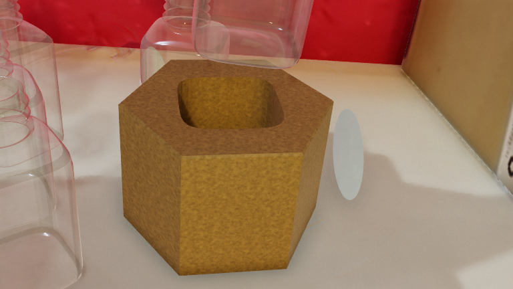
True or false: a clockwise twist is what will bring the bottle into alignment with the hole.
False
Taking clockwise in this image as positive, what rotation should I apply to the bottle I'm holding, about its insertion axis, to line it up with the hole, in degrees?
-6°
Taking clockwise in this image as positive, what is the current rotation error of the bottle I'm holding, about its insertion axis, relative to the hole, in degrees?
+6°
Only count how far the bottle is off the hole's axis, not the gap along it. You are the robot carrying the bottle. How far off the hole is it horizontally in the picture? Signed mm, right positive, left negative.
+2.9 mm
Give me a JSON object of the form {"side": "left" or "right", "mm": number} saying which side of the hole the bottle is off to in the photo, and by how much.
{"side": "right", "mm": 2.9}
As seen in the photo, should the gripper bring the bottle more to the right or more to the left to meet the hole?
It should bring it more to the left.
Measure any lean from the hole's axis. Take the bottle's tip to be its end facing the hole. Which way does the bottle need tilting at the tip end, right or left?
Right
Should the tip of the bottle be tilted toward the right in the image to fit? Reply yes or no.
yes
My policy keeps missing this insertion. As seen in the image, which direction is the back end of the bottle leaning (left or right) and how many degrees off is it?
Right, 5 degrees
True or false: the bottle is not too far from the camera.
True
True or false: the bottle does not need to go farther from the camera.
False
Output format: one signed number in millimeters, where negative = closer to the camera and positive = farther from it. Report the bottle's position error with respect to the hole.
-4.6
